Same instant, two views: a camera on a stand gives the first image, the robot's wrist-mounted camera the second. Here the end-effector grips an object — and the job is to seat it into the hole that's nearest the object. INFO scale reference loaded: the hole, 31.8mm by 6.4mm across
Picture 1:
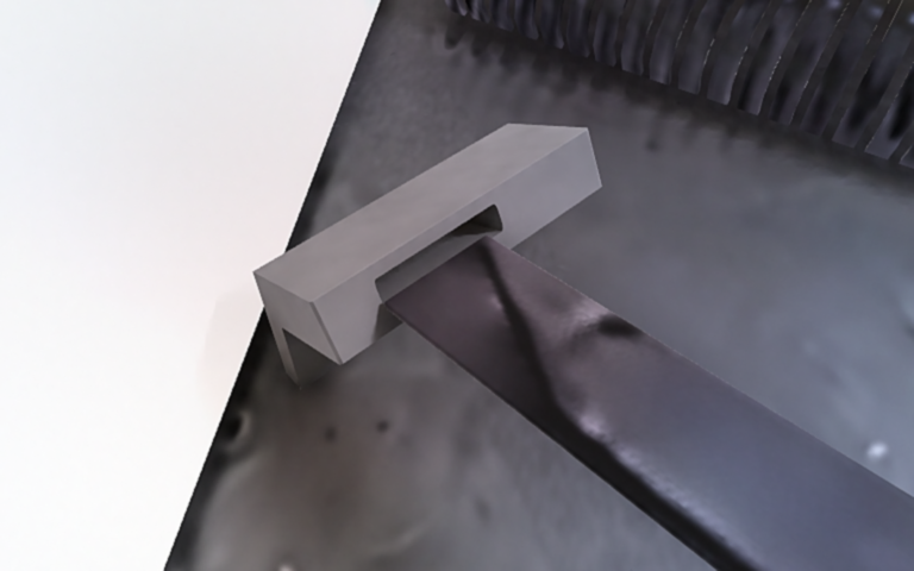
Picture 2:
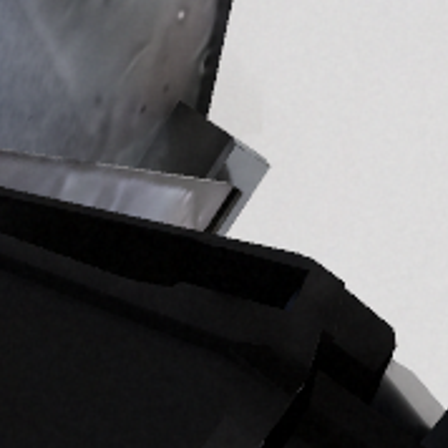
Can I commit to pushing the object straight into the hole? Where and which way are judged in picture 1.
No. Swing the object's rear end 13 deg up in the image and 14 deg toward the camera, pivoting on its leading end. Move the object 3.3 mm up in the image. Then guide it straight in.
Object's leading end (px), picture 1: (437, 269)
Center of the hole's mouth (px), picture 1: (442, 253)
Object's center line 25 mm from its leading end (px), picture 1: (528, 332)
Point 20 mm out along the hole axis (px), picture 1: (506, 273)
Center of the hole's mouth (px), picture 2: (211, 225)
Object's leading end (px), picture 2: (210, 216)
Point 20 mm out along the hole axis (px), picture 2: (212, 236)
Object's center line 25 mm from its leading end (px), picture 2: (191, 215)
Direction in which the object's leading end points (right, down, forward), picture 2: [0.33, 0.01, 0.94]
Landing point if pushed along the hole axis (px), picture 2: (210, 216)
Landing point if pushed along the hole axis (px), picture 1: (435, 268)
